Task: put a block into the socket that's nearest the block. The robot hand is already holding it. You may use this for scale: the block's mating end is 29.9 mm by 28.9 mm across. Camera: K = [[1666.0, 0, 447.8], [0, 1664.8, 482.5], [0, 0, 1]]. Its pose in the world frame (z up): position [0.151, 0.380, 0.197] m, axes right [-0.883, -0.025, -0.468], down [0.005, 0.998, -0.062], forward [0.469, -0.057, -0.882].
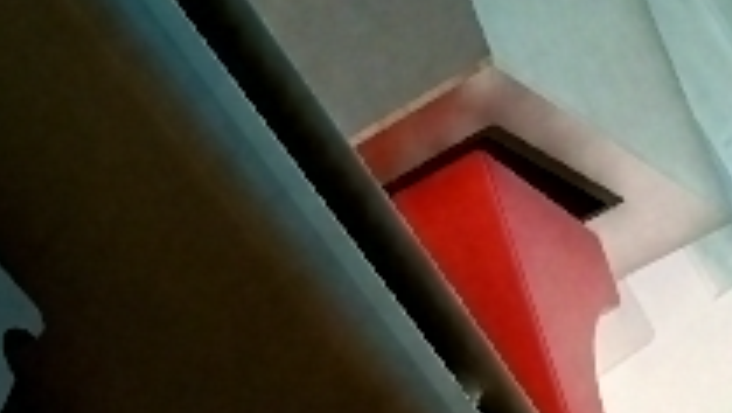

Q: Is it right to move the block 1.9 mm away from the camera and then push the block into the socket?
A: Not yet. Swing the block's back end 3° right and 5° away from the camera, pivoting on its leading end. Then make that move, and push it straight in.
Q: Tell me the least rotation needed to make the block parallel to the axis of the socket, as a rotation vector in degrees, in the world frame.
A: [-6, -2, 0]
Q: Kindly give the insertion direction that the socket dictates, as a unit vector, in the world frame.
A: [0.39, -0.92, 0.00]
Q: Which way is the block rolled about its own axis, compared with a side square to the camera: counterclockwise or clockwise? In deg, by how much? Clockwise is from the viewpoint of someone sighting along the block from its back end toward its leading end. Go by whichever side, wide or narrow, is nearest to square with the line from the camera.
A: counterclockwise, 23°
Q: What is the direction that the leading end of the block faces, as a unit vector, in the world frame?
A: [0.38, -0.92, -0.11]
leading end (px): (423, 254)
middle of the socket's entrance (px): (425, 242)
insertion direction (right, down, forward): [-0.32, -0.92, 0.24]
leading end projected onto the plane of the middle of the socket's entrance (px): (417, 238)
